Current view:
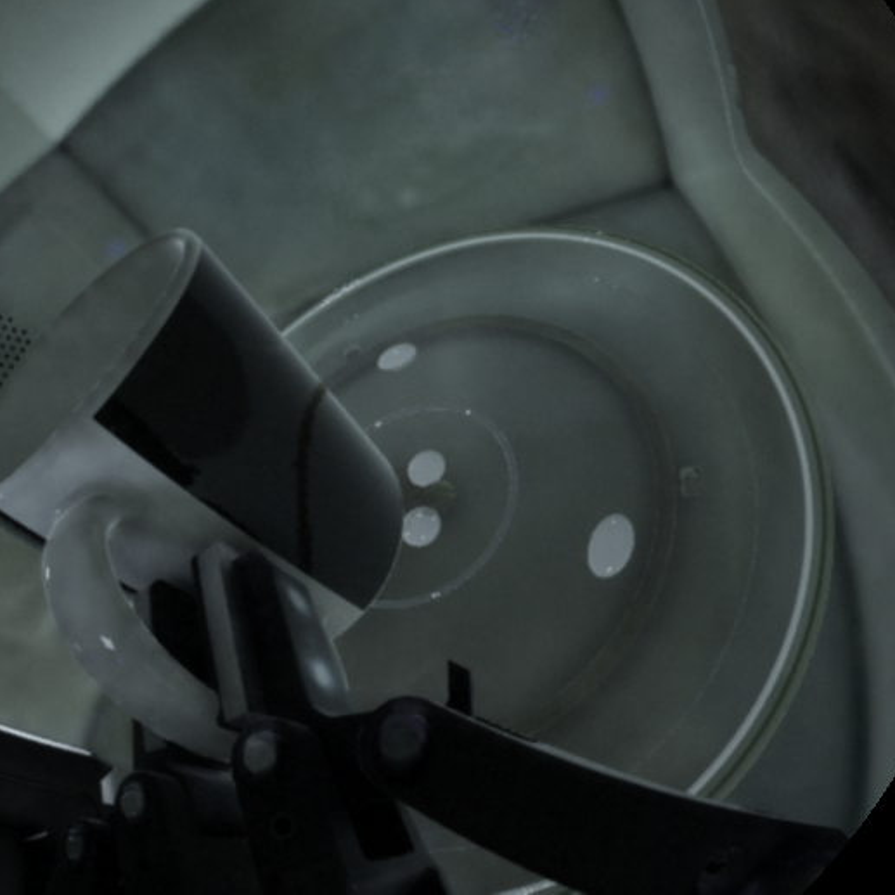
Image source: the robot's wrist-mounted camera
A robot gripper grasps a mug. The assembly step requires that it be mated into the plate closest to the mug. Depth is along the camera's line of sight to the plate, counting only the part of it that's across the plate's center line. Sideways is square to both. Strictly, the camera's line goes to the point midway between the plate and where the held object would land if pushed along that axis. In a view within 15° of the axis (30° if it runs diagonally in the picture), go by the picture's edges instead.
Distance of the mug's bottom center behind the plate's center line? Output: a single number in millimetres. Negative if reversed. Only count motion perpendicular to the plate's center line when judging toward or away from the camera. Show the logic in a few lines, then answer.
Bottom at [292, 540], plate at [391, 484]
Gap along the axis ≈ 8.4 mm
Pushed straight in, it lands at [307, 550]
Its miss has a component of 20.0 px away from the viewer
Scale that way ≈ 2.23 px/mm
Offset = 20.0 / 2.23 = 9.0 mm
Answer: 9.0
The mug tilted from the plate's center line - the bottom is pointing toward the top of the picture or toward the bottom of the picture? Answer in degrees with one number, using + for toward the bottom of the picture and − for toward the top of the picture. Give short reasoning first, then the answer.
Bottom at [292, 540]
50 mm back along its center line: [188, 460]
If it were straight, that would be at [185, 461]
The difference has a component of 3.0 px toward the top of the picture
At about 3.68 px/mm, that's 3.0 / 3.68 = 0.8 mm
Its tail end leans asin(0.8 / 50) = 1° that way, so its bottom points toward the bottom of the picture
Answer: 1
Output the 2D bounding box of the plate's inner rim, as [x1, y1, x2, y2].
[136, 239, 796, 893]
